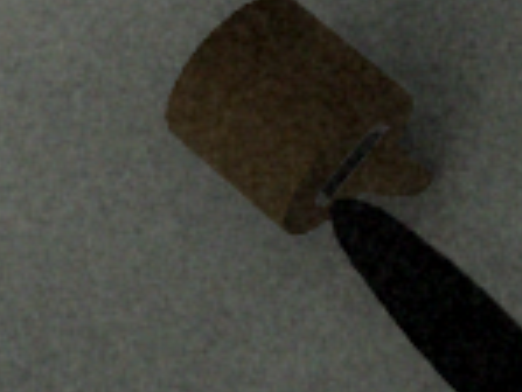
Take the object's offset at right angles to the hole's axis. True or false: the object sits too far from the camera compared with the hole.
False
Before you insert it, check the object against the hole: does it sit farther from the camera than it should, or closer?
Closer
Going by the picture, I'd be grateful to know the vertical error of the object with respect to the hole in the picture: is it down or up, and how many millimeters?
Down, 6 mm
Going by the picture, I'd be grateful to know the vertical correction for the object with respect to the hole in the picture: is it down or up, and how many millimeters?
Up, 6 mm
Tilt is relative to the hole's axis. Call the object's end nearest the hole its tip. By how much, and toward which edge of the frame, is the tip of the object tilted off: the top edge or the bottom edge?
4° toward the top edge
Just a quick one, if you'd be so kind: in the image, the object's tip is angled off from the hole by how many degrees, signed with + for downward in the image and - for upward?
-4°
